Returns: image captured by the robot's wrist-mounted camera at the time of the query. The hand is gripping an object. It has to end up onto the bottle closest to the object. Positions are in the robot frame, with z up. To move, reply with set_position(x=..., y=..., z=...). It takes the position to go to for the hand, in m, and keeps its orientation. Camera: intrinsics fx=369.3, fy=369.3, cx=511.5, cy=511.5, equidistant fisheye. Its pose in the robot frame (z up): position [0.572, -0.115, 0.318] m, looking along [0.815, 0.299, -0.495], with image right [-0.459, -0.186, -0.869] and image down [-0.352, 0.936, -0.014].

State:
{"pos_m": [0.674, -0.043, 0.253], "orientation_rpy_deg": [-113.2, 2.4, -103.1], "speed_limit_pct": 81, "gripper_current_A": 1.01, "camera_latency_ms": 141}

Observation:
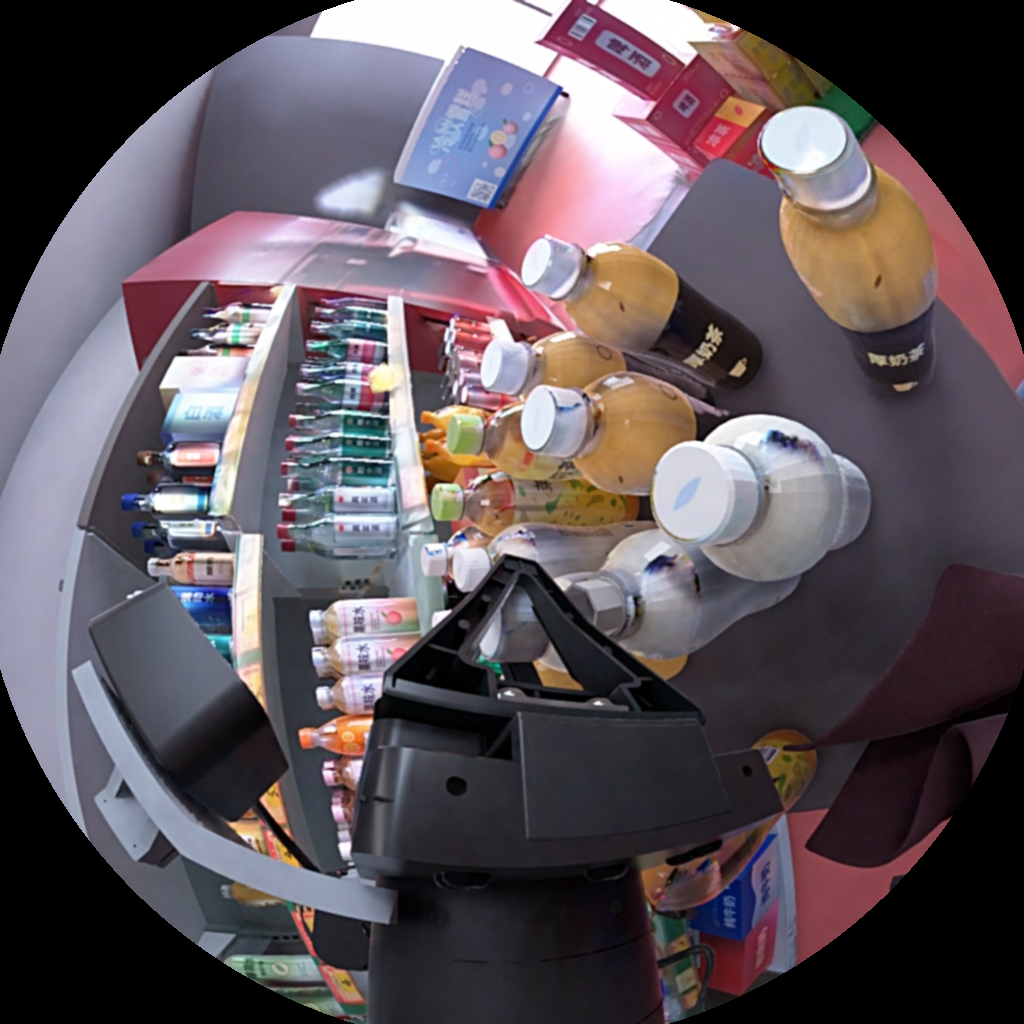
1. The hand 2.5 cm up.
set_position(x=0.674, y=-0.043, z=0.278)
